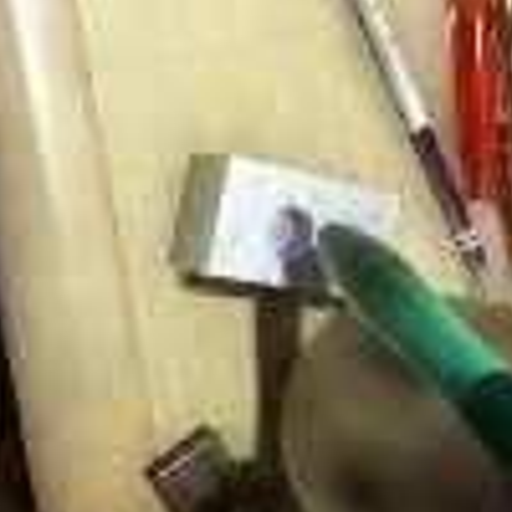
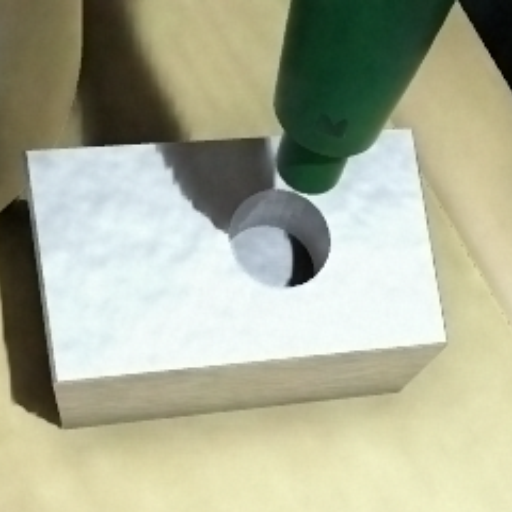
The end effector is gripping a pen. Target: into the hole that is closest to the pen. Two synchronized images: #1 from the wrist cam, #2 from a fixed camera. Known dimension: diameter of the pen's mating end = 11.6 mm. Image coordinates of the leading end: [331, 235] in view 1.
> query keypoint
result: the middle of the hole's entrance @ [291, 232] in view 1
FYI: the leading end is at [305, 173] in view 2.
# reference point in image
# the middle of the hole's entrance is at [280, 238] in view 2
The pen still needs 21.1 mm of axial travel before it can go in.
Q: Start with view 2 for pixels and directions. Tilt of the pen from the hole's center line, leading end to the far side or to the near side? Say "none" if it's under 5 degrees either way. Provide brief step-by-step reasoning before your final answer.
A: If it were straight, the pen would be seen about 24° from end-on
It's seen about 41° from end-on
Its tail end leans 41 - 24 = 17° to the far side, so its leading end points to the near side
Answer: near side
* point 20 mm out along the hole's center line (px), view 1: [328, 236]
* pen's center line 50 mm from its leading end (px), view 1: [406, 313]
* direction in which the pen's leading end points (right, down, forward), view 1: [-0.37, -0.21, 0.91]
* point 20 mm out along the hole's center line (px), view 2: [304, 174]
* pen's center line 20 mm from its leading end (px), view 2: [356, 34]
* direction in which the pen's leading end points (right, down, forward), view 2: [-0.29, 0.39, 0.87]
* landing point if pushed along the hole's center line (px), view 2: [279, 241]
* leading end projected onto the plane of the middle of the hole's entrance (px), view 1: [292, 230]
